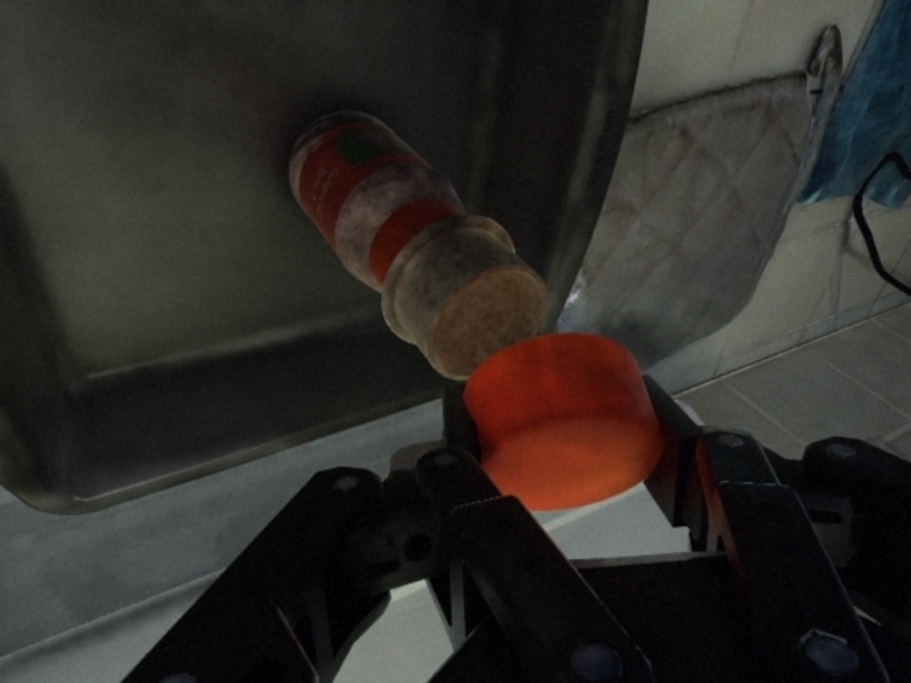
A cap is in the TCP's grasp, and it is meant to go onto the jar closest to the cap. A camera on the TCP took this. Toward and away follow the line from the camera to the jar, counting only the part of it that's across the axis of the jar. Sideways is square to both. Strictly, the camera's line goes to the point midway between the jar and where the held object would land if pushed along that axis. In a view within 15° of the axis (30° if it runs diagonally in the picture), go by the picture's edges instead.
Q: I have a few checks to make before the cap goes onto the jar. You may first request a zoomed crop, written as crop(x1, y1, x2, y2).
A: crop(340, 210, 640, 510)
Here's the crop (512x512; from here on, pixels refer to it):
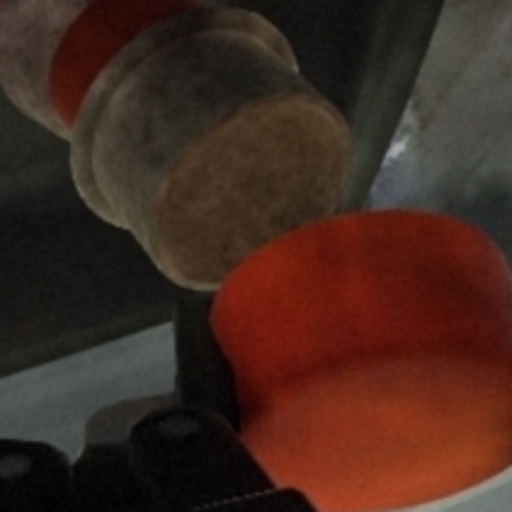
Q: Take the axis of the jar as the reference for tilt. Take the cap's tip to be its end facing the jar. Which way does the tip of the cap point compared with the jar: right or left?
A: Right
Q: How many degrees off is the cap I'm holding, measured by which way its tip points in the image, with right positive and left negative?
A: 25°
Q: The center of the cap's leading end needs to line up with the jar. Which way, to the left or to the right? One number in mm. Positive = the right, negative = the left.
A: 0.0
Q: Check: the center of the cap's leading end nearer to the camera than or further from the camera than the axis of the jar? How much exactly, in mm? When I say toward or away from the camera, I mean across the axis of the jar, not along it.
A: Further, 0.2 mm
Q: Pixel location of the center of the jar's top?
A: (255, 197)
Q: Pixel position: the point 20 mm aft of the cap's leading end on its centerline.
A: (386, 428)
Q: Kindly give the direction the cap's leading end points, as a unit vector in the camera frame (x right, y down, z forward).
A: [-0.10, -0.77, 0.63]
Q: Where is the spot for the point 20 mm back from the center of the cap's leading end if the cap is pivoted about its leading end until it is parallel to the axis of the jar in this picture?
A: (446, 398)
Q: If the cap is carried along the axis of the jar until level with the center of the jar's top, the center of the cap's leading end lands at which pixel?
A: (256, 198)
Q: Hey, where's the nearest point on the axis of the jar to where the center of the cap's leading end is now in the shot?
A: (357, 305)
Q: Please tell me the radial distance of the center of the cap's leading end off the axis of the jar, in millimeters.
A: 0.2 mm
